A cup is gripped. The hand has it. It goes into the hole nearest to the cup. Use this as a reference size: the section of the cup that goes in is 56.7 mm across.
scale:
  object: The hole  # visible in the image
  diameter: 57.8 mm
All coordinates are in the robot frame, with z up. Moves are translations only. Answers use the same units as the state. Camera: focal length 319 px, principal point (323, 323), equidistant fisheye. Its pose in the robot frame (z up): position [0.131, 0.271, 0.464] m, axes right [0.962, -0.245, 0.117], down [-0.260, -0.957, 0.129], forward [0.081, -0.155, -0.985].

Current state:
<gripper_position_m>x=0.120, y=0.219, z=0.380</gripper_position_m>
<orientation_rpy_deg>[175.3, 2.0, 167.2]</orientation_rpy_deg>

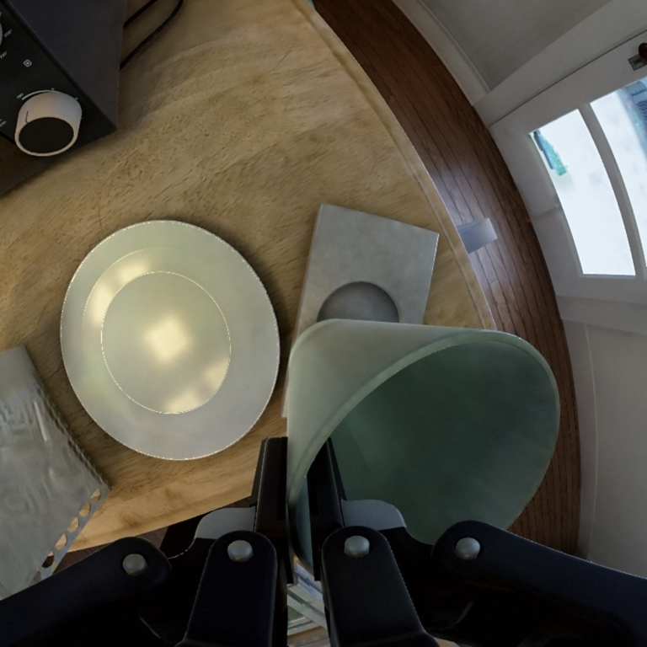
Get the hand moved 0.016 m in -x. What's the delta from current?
x=-0.016, y=0.000, z=0.000
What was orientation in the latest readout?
[175.3, 2.0, 167.2]
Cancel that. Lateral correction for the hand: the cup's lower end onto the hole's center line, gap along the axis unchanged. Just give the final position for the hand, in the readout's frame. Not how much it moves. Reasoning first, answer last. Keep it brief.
Now at x=0.120, y=0.219, z=0.380
Move by x=0.023, y=0.015, z=0.000
x: 0.120 + 0.023 = 0.143
y: 0.219 + 0.015 = 0.234
z: 0.380 + 0.000 = 0.380
So: x=0.143, y=0.234, z=0.380
